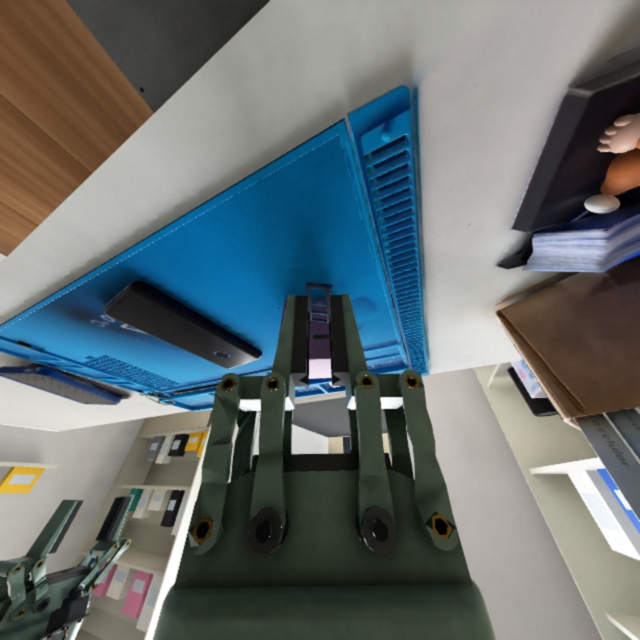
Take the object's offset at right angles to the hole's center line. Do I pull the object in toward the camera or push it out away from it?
Push it out away from the camera, 7 mm.
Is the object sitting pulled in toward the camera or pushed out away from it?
Pulled in toward the camera, 7 mm.
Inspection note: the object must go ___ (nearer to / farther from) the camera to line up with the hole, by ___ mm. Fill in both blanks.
Farther from, 7 mm
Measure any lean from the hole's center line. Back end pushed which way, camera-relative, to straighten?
Away from the camera.
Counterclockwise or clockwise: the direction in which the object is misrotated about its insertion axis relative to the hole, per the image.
clockwise
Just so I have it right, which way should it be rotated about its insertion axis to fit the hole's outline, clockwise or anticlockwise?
Anticlockwise
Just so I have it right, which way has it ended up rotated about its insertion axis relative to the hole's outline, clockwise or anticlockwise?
Clockwise
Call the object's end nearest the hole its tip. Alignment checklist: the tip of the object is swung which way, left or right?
left
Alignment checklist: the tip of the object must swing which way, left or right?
right
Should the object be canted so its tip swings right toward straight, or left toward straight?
Right
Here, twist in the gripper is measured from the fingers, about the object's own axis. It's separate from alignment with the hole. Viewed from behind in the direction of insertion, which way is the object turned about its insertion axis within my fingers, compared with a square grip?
Clockwise
